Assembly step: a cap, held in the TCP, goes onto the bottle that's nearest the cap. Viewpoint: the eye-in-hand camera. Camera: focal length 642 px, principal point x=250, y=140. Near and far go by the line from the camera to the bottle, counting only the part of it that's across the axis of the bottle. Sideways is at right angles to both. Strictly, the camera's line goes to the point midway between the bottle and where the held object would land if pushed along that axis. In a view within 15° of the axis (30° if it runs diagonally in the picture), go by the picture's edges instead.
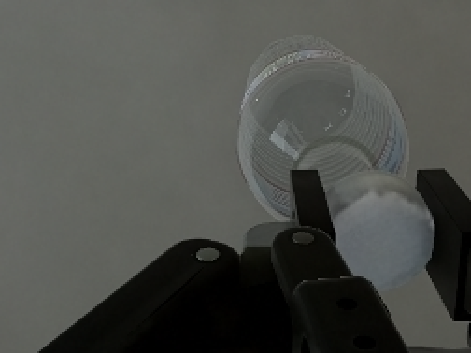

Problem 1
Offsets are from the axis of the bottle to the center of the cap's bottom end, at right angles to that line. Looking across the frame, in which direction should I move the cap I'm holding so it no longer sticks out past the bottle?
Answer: To the left.

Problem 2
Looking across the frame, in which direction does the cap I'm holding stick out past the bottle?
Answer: To the right.

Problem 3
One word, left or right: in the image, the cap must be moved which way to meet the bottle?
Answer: left

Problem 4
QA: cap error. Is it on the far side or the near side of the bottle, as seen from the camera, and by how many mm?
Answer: Far side, 2.3 mm

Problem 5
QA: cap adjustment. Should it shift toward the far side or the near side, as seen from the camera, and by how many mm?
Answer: Near side, 2.3 mm

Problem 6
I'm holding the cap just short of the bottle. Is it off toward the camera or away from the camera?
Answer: It's off away from the camera.
